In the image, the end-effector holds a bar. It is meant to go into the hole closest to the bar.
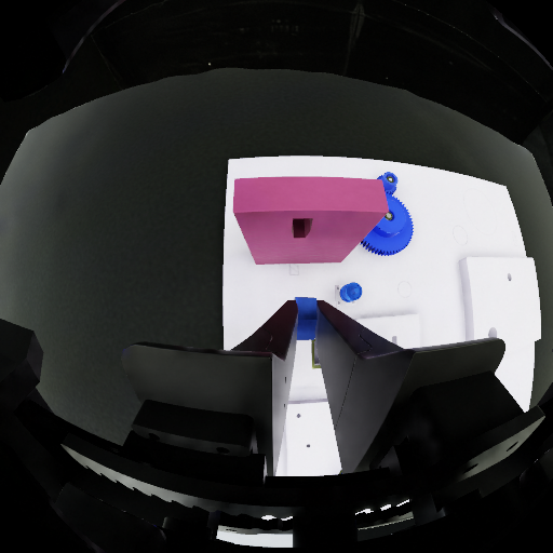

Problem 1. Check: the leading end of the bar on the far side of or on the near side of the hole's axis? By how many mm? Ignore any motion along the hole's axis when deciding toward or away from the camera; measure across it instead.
Far side, 0.1 mm

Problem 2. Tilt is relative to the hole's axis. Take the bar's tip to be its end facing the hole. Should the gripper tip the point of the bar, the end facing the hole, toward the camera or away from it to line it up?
Toward the camera

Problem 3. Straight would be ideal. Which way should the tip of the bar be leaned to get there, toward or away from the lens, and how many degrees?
Toward the lens, 16°

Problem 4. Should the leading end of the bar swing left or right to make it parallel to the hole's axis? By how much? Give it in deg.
Left, 1°

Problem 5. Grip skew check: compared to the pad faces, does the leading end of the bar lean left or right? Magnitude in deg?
0°
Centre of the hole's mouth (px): (301, 229)
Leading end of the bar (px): (304, 296)
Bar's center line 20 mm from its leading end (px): (304, 335)
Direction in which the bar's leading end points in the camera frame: [0.02, -0.90, 0.44]
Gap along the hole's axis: 35.1 mm
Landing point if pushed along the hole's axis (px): (300, 229)
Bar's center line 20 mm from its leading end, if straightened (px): (305, 336)
